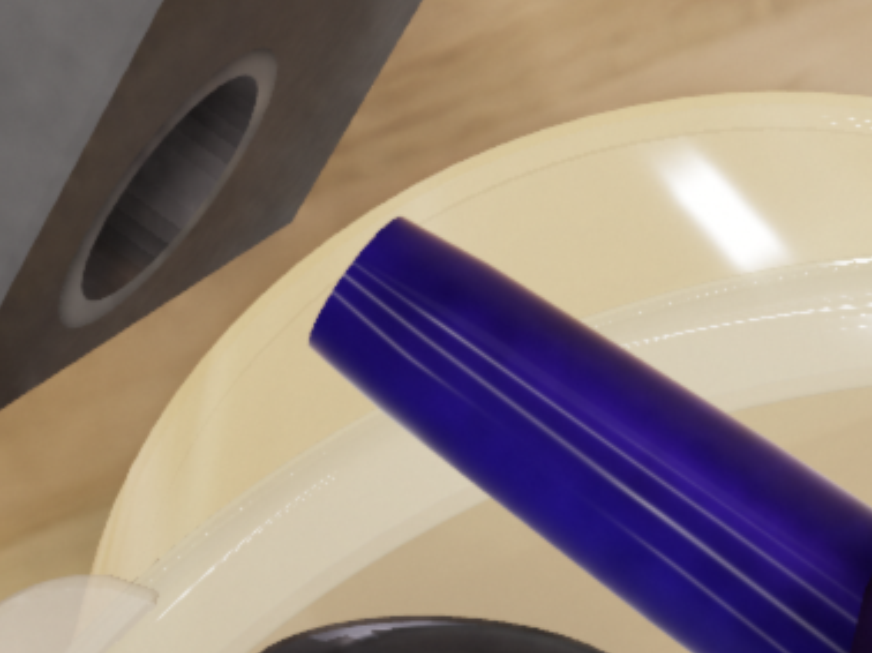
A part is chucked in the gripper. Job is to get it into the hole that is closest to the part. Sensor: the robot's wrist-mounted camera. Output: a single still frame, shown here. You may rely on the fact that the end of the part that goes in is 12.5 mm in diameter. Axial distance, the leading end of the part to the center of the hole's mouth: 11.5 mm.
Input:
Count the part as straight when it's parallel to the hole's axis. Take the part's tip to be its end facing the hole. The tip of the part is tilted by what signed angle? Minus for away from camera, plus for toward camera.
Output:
-3°
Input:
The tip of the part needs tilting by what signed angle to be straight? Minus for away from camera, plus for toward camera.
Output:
+3°
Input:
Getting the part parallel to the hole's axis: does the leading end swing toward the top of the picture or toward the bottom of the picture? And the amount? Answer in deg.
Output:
0 degrees
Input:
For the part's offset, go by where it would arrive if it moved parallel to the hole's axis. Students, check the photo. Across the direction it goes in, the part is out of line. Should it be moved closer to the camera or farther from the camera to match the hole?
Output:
Closer
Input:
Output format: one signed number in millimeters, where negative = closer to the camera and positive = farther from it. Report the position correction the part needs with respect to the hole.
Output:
-3.2
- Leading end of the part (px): (357, 282)
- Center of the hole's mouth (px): (172, 188)
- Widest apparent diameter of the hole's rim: 277 px
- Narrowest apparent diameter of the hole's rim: 71 px
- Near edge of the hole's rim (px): (140, 166)
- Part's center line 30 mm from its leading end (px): (783, 581)
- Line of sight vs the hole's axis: 75 degrees
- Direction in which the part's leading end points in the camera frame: [-0.82, -0.55, 0.15]
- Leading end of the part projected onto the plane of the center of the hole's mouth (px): (201, 171)
